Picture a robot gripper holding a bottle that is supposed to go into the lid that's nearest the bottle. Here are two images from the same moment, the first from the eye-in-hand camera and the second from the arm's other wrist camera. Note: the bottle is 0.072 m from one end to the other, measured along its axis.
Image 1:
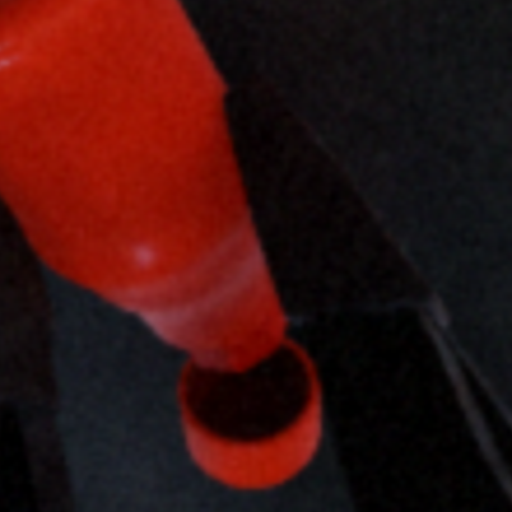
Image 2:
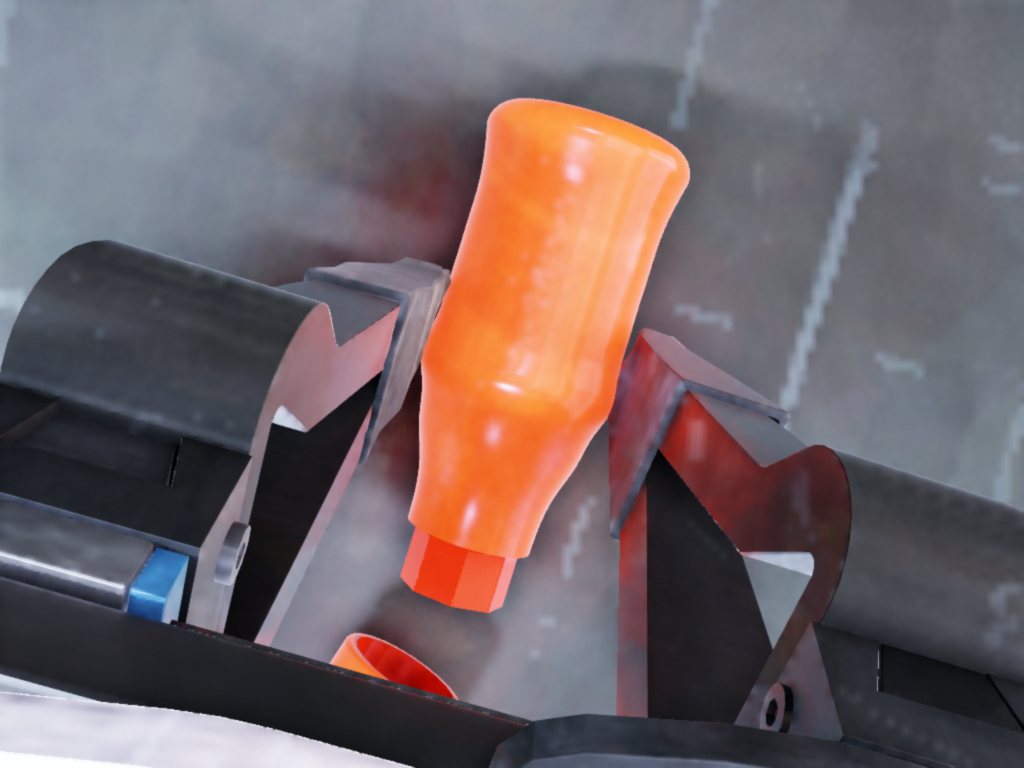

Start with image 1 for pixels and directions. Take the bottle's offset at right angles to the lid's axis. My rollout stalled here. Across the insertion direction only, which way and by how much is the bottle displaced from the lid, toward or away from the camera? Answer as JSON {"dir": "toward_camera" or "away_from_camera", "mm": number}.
{"dir": "away_from_camera", "mm": 1.4}
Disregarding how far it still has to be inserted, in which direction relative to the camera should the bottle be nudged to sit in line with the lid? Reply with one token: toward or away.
toward
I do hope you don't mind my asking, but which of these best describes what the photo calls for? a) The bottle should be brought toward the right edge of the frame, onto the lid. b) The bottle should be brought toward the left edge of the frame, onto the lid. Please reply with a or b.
a
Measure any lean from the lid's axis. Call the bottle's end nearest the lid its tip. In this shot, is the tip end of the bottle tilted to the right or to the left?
It's tilted to the right.
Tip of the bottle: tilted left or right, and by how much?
Right by 16.2°
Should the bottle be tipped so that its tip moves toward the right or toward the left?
Its tip should move toward the left.
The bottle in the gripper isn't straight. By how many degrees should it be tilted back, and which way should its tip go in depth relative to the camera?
3.1°, tip toward the camera
